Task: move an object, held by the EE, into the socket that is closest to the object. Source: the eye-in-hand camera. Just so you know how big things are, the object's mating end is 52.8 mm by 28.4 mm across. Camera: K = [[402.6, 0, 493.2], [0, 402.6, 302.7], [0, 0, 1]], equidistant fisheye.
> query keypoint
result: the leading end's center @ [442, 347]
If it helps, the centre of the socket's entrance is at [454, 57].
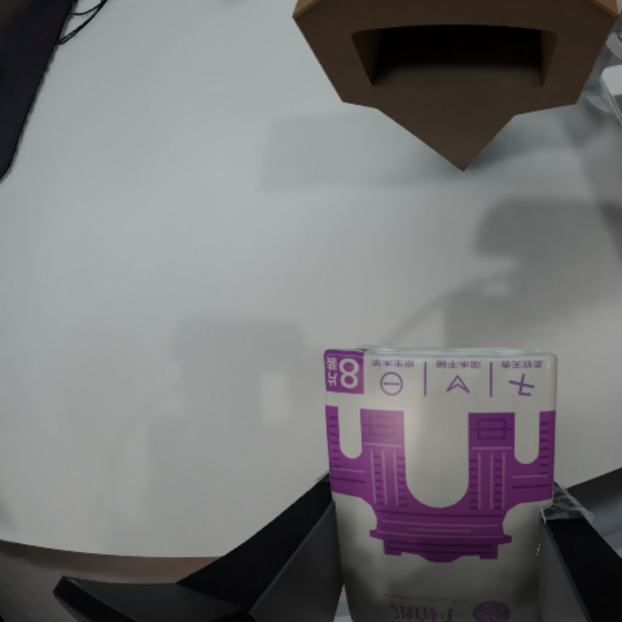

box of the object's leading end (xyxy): [319, 343, 559, 351]
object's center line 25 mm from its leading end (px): [442, 447]
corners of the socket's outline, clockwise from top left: [347, 30], [560, 30], [543, 88], [372, 87]
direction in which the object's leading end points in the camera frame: [0.00, -1.00, 0.06]
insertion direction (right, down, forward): [0.02, -1.00, 0.04]
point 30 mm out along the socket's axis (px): [448, 151]
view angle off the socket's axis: 53 deg
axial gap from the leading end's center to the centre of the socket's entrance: 78.7 mm
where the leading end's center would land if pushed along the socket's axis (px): [454, 63]

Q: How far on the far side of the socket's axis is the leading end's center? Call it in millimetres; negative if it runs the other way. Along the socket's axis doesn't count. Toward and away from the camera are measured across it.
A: +2.9

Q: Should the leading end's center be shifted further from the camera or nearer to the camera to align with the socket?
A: nearer

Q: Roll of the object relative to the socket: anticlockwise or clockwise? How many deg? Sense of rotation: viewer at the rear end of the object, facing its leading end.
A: 1 deg anticlockwise

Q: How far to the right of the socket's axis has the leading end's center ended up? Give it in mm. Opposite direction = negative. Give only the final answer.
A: -0.1

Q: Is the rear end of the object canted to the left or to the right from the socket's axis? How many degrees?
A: 1 deg right

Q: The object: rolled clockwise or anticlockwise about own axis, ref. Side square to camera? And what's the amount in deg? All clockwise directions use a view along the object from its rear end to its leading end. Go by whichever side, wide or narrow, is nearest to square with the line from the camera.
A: 6 deg anticlockwise
